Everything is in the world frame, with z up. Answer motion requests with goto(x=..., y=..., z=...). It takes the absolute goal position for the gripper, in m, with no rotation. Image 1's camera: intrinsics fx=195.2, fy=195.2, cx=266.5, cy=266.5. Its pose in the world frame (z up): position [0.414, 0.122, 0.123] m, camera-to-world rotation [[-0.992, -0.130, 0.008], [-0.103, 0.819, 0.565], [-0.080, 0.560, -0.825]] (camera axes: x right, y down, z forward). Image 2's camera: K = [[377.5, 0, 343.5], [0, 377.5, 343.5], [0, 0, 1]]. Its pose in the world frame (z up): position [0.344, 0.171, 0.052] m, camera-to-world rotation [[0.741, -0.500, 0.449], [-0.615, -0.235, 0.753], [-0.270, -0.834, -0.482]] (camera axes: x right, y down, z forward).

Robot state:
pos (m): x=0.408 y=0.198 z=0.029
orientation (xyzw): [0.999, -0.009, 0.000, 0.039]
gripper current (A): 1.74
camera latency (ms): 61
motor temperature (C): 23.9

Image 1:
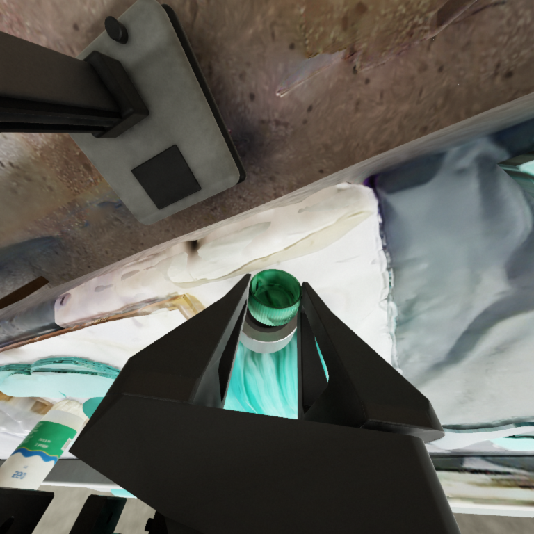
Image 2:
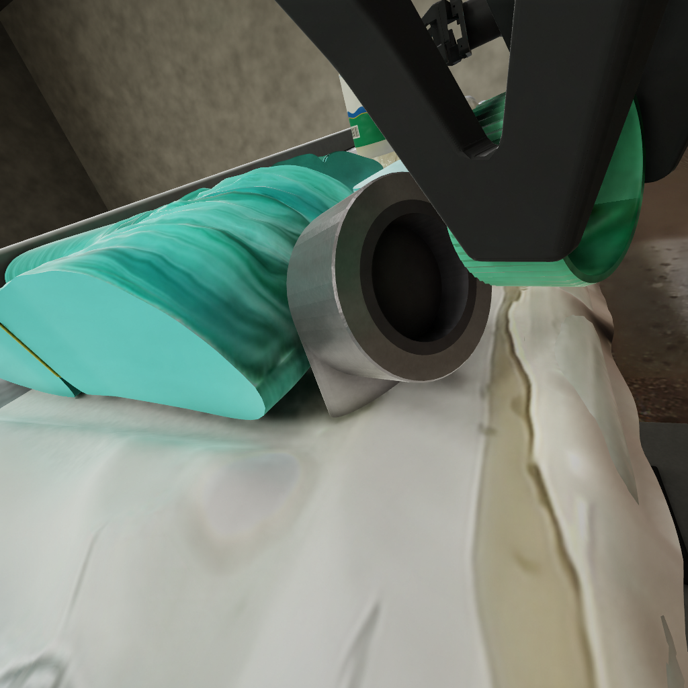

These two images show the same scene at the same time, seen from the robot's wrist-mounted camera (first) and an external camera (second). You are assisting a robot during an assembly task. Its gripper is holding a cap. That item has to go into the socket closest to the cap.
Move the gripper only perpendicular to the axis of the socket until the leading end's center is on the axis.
goto(x=0.410, y=0.195, z=0.017)
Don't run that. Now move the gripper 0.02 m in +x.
goto(x=0.428, y=0.198, z=0.029)
